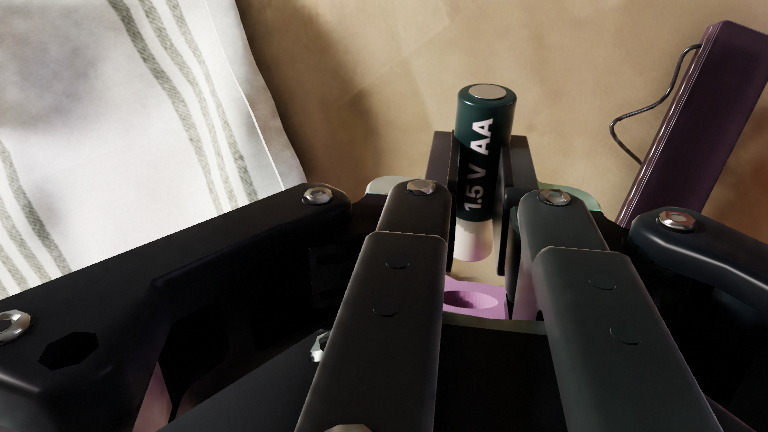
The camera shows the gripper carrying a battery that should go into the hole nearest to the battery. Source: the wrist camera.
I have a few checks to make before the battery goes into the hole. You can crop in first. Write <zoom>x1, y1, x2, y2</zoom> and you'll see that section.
<zoom>320, 102, 650, 432</zoom>
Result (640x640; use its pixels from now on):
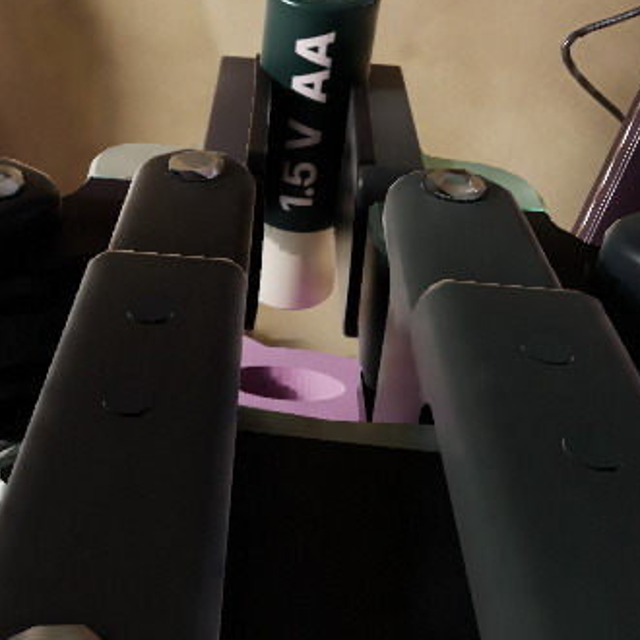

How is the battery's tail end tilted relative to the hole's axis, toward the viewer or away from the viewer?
Toward

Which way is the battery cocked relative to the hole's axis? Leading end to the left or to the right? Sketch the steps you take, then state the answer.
Leading end at x=286, y=288
30 mm back along its center line: x=307, y=121
If it were straight, that would be at x=299, y=94
The difference has a component of 9.6 px to the right
At about 7.03 px/mm, that's 9.6 / 7.03 = 1.4 mm
Its tail end leans asin(1.4 / 30) = 3° that way, so its leading end points to the left
So: Left

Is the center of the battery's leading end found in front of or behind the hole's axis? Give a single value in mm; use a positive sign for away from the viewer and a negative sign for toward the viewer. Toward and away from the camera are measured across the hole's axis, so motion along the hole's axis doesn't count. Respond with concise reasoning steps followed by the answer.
Leading end at x=286, y=288, hole at x=283, y=382
Gap along the axis ≈ 16.5 mm
Pushed straight in, it lands at x=279, y=390
Its miss has a component of 8.9 px toward the viewer
Scale that way ≈ 1.76 px/mm
Offset = 8.9 / 1.76 = 5.1 mm
So: -5.1

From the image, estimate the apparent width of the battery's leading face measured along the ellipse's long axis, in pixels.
87 px

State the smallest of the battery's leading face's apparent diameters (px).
55 px

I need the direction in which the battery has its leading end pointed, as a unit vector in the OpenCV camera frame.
[0.01, 0.80, 0.59]
